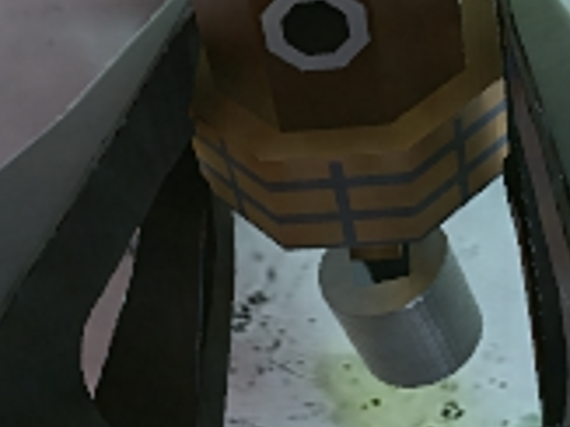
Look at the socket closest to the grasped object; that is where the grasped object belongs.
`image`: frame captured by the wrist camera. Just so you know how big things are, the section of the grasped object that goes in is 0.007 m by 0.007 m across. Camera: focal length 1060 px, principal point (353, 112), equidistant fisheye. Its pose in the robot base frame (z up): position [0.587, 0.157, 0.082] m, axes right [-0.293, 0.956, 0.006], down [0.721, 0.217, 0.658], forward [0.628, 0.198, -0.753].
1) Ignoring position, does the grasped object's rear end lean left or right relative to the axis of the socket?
right

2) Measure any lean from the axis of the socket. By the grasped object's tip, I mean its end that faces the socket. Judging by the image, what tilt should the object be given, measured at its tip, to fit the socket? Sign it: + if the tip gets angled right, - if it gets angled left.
12°

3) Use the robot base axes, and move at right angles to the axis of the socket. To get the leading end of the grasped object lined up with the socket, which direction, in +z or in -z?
+z

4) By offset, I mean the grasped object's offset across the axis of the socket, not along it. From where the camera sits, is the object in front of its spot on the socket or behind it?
behind

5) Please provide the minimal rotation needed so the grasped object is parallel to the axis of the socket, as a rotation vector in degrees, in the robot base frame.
[0, 1, 12]

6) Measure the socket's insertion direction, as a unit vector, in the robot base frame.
[0.80, 0.61, 0.00]

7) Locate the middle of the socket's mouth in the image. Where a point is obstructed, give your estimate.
(381, 259)

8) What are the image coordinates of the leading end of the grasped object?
(376, 241)

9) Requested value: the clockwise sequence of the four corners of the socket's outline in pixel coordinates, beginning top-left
(353, 244), (408, 230), (410, 275), (353, 289)

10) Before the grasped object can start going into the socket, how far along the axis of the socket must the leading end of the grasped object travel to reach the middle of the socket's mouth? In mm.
1.5 mm

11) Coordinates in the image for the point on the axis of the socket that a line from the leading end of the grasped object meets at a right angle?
(377, 252)

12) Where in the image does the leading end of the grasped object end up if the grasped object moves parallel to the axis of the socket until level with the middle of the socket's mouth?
(380, 248)

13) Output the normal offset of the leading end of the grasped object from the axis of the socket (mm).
2.0 mm
